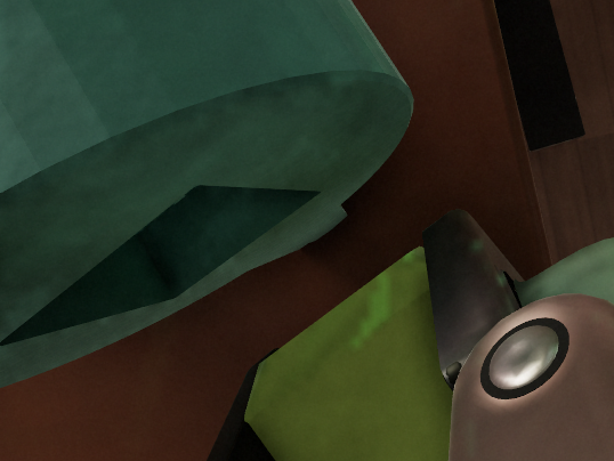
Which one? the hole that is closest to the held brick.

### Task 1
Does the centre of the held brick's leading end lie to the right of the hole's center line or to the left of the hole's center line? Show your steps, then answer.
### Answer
Leading end at (346, 299), hole at (182, 257)
Gap along the axis ≈ 17.7 mm
Pushed straight in, it lands at (284, 200)
Its miss has a component of 117.1 px to the right
Scale that way ≈ 6.86 px/mm
Offset = 117.1 / 6.86 = 17.1 mm
Answer: right
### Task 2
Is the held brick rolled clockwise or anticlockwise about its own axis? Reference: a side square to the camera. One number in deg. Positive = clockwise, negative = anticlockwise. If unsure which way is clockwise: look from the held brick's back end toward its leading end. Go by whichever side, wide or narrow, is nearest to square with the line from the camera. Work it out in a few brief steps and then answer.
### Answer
Across its leading end, its midline runs from (275, 352) to (421, 244)
Square to the camera, that would run from (270, 356) to (420, 245)
So it's rolled about 14° anticlockwise
Answer: -14
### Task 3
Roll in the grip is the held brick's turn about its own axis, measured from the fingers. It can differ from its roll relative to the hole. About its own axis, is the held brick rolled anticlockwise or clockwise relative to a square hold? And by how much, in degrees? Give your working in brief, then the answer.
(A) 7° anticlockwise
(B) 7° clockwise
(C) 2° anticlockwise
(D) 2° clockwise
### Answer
Across its leading end, its midline runs from (275, 352) to (421, 244)
Square in the fingers, that would run from (279, 349) to (419, 245)
So it's rolled about 7° clockwise
Answer: B
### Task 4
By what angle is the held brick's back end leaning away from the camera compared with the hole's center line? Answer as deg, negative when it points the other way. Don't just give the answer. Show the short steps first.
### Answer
If it were straight, the held brick would be seen about 89° from end-on
It's seen about 90° from end-on
Its back end leans 90 - 89 = 1° further from the camera, so its leading end points nearer to the camera
Answer: 1
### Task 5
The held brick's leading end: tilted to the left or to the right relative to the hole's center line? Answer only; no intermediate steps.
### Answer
left
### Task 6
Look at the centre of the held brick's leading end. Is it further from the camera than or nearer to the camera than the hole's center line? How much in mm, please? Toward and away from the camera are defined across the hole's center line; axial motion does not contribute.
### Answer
0.2 mm further
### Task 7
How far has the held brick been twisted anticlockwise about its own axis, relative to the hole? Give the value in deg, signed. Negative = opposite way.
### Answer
-7
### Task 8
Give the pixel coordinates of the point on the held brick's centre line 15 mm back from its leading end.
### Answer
(406, 382)
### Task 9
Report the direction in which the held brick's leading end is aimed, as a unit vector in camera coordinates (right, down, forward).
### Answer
[-0.59, -0.80, 0.07]
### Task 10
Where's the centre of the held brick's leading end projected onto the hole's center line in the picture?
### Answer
(244, 363)
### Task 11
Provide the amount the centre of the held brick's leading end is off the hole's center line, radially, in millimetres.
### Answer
17.1
